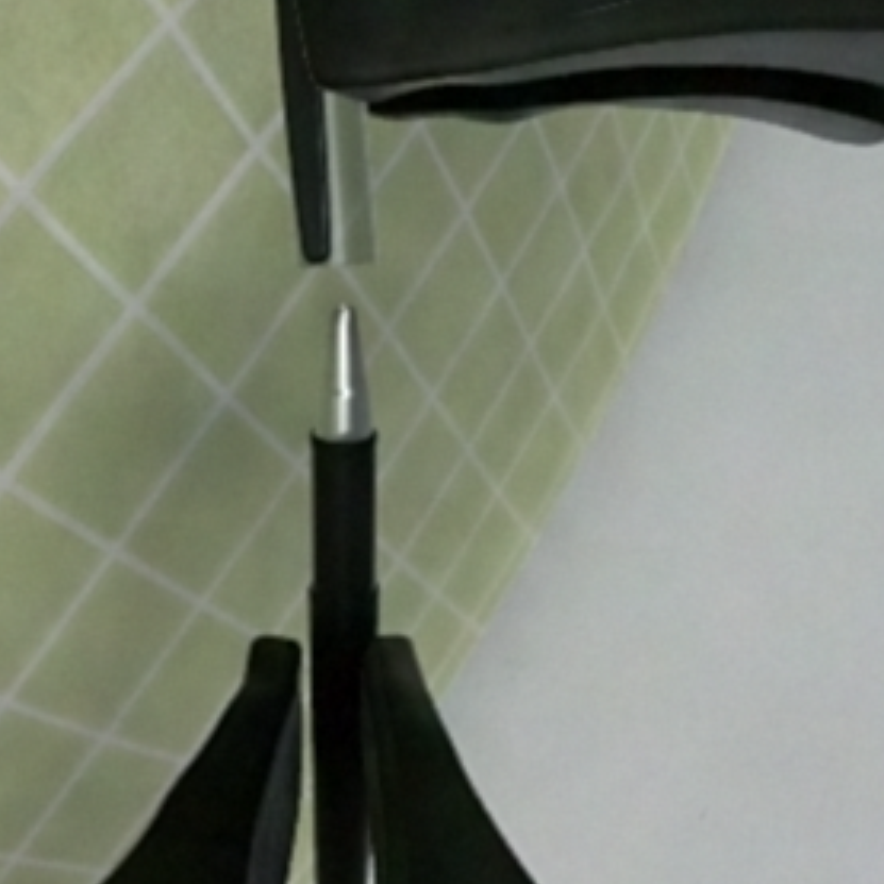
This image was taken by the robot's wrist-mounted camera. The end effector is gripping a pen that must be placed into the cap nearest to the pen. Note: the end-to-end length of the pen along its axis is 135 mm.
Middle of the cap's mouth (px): (337, 265)
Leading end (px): (342, 306)
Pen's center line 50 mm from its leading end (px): (343, 672)
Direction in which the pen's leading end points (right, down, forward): [-0.02, -0.99, -0.14]
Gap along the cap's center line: 4.8 mm
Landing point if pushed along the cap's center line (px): (339, 265)
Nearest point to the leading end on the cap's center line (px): (341, 307)
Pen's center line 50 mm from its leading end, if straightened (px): (369, 699)

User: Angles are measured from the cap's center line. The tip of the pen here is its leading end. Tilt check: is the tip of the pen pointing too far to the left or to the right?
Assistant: right

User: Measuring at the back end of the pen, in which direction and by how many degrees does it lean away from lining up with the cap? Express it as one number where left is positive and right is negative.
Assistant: +4°

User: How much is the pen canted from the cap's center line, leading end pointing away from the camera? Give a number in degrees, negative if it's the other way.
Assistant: -9

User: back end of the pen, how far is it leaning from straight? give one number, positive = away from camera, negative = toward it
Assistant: +9°
